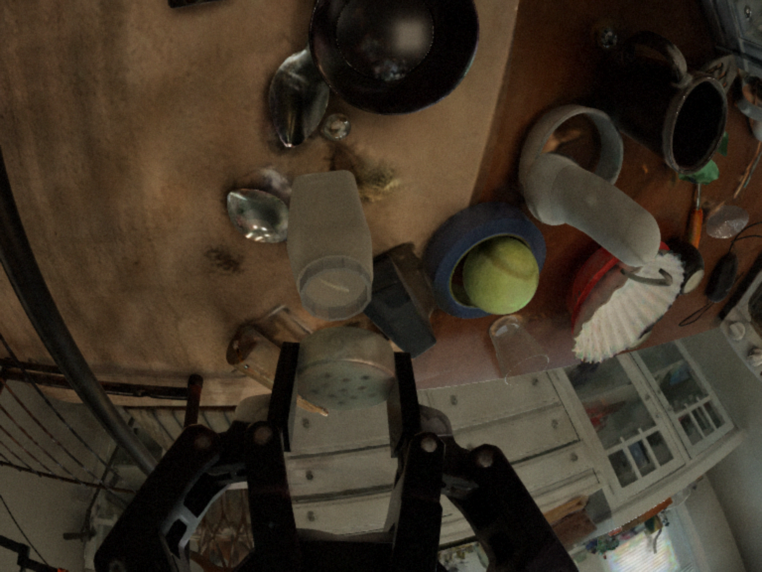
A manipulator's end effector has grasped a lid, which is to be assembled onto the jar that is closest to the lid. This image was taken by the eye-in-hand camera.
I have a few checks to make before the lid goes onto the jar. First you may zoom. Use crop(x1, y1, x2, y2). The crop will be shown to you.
crop(260, 230, 460, 430)
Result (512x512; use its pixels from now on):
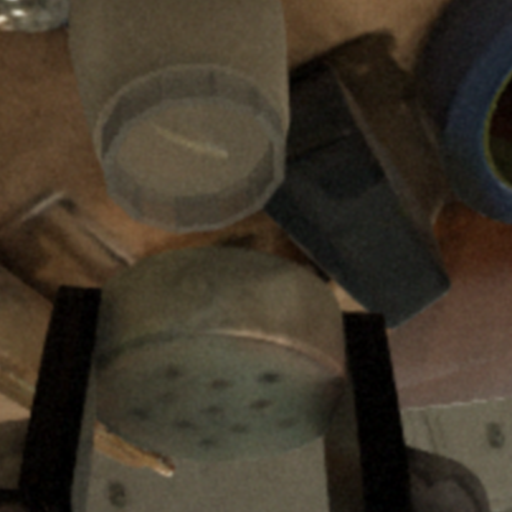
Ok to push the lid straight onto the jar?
No. Tilt the lid's back end 7° to the right, pivoting on its leading end. Then slide it straight on.
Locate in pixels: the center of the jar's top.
[195, 169]
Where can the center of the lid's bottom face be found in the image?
[216, 322]
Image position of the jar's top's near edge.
[186, 96]
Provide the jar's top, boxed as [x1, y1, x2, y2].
[102, 96, 285, 233]
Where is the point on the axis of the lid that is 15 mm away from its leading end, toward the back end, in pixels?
[215, 402]
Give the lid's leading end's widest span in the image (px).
253 px
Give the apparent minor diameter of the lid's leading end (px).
146 px
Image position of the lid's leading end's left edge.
[92, 325]
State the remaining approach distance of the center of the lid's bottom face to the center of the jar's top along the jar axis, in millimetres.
36.5 mm
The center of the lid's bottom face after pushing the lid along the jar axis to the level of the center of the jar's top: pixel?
[195, 169]
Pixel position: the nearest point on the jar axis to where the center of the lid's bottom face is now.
[215, 323]
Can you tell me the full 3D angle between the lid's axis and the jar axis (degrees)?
8°
